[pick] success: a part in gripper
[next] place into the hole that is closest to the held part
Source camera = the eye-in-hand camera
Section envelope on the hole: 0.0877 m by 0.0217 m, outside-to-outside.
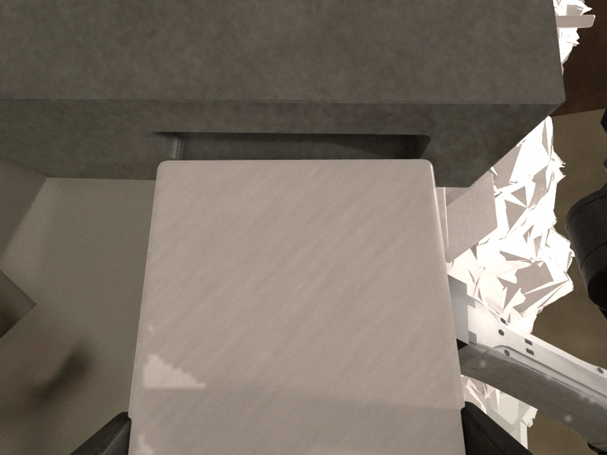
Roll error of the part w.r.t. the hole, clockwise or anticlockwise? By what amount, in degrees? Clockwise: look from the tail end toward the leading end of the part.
Clockwise, 5 deg
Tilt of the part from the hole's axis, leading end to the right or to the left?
Left
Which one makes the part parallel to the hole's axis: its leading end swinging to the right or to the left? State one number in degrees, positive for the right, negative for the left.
4
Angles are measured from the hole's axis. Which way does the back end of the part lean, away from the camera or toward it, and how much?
Toward the camera, 5 degrees.
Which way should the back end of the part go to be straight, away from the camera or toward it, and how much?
Away from the camera, 5 degrees.
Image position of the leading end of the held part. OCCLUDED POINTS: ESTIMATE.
(296, 169)
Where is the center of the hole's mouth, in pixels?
(287, 149)
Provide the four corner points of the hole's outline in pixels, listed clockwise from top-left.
(143, 131), (433, 134), (416, 164), (173, 160)
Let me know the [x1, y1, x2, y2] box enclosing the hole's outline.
[143, 131, 433, 164]
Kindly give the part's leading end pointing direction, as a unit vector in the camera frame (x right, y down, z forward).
[-0.01, -0.95, 0.30]
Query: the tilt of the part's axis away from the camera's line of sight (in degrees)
63 deg
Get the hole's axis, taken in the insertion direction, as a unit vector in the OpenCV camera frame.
[0.05, -0.97, 0.22]
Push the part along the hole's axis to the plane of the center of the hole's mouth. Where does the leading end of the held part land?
(297, 149)
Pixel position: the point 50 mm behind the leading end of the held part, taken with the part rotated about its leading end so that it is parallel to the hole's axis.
(286, 329)
